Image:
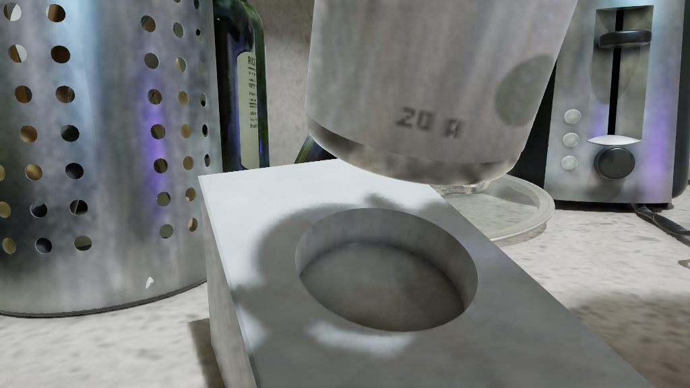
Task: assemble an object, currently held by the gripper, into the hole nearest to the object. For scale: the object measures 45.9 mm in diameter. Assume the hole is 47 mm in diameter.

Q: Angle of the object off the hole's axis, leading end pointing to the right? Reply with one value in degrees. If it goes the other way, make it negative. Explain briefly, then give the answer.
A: Leading end at (406, 144)
20 mm back along its center line: (427, 49)
If it were straight, that would be at (423, 50)
The difference has a component of 3.8 px to the right
At about 5.17 px/mm, that's 3.8 / 5.17 = 0.7 mm
Its tail end leans asin(0.7 / 20) = 2° that way, so its leading end points to the left
So: -2
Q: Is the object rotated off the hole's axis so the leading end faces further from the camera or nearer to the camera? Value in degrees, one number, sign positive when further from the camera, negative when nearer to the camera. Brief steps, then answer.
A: Leading end at (406, 144)
20 mm back along its center line: (427, 49)
If it were straight, that would be at (423, 50)
The difference has a component of 1.8 px further from the camera
At about 1.1 px/mm, that's 1.8 / 1.1 = 1.6 mm
Its tail end leans asin(1.6 / 20) = 5° that way, so its leading end points nearer to the camera
So: -5
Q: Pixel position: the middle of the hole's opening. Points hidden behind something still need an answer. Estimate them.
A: (385, 258)
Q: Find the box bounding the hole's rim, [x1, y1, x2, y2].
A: [294, 207, 477, 331]
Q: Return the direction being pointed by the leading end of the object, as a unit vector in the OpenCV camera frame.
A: [-0.14, 0.88, 0.46]
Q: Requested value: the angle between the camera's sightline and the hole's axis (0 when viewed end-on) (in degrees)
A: 50 degrees
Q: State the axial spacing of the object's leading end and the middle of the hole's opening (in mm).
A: 32.7 mm
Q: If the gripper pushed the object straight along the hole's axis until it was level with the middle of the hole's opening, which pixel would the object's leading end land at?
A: (386, 258)
